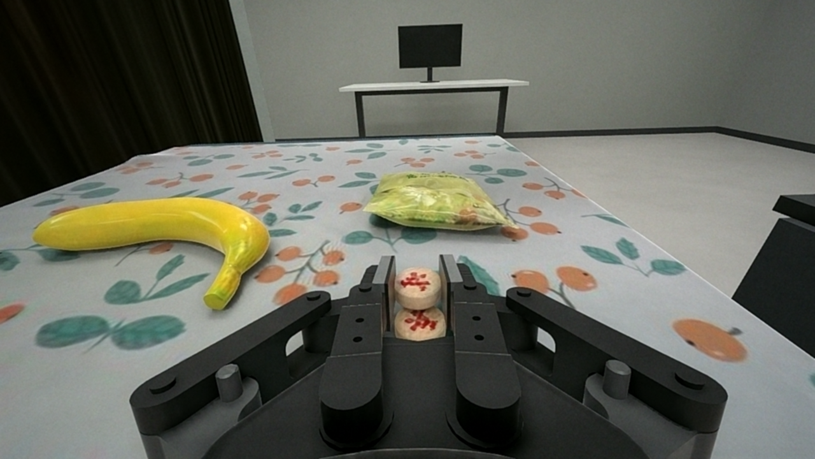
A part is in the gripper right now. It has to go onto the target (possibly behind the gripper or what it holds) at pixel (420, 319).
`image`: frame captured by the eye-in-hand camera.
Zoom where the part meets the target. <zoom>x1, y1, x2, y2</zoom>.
<zoom>340, 270, 460, 390</zoom>
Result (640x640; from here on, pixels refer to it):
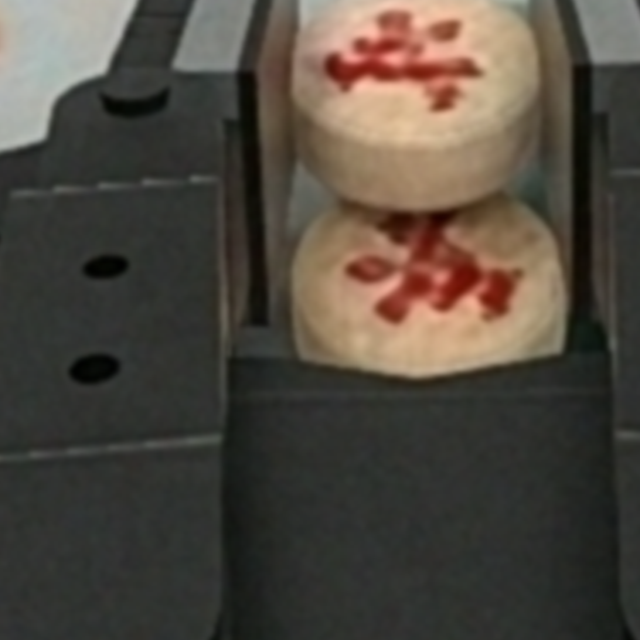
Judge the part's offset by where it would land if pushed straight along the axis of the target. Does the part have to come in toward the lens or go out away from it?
in
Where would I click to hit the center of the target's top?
[428, 260]
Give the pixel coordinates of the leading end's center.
[417, 131]
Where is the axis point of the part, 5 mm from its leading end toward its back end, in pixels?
[415, 90]
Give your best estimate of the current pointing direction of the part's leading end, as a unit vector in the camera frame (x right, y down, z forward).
[0.04, 0.89, 0.46]
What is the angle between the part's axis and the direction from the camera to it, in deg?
50.6°
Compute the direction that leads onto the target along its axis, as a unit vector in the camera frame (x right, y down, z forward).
[0.03, 0.88, 0.47]
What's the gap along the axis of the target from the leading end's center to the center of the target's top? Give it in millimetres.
2.6 mm
